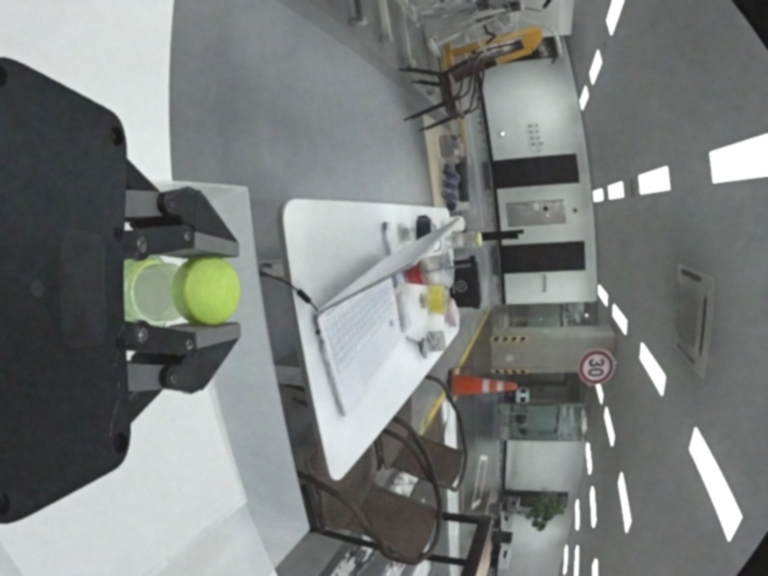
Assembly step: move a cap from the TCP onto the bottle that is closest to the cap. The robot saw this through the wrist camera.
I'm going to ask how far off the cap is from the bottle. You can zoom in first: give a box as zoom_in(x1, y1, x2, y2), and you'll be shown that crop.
zoom_in(120, 200, 270, 350)
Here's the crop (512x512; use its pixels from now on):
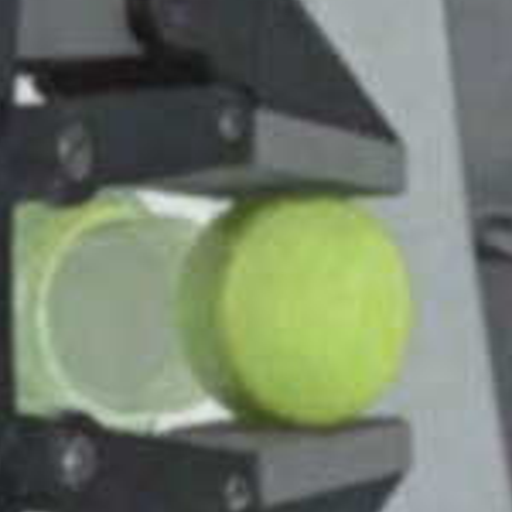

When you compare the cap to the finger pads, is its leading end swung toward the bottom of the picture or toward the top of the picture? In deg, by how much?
0 degrees

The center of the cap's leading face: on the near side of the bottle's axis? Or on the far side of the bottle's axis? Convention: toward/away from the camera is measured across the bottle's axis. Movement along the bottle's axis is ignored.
Far side

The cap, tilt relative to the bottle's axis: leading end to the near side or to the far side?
Far side
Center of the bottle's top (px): (168,313)
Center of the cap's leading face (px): (274,309)
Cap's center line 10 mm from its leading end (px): (312,308)
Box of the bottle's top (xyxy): [86, 215, 245, 412]
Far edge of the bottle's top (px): (245,309)
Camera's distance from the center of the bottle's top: 17.3 cm
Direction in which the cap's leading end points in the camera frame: [-0.84, 0.02, 0.54]
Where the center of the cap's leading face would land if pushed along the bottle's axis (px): (239,311)
